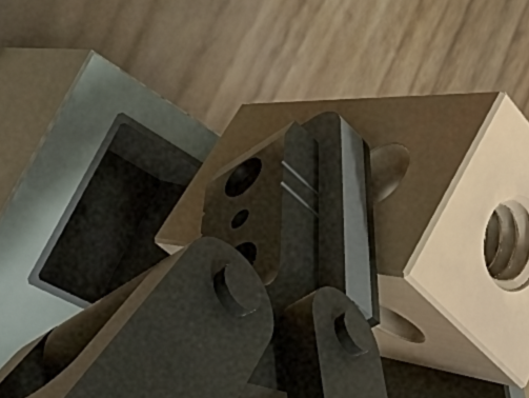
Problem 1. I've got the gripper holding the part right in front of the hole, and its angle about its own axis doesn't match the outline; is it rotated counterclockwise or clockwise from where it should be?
It's rotated 9° clockwise from where it should be.
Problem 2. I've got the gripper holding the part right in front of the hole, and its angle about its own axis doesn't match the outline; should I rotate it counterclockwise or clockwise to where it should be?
Rotate it 9° counterclockwise.
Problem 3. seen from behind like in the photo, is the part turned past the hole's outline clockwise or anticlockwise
clockwise
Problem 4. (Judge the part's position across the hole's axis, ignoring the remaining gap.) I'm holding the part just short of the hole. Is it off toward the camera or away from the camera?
It's off away from the camera.
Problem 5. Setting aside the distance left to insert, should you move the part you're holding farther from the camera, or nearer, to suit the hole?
Nearer
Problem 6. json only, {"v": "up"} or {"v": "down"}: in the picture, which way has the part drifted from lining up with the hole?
{"v": "up"}
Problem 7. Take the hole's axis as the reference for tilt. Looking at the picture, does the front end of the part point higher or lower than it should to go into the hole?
lower
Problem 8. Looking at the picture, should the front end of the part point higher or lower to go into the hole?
higher
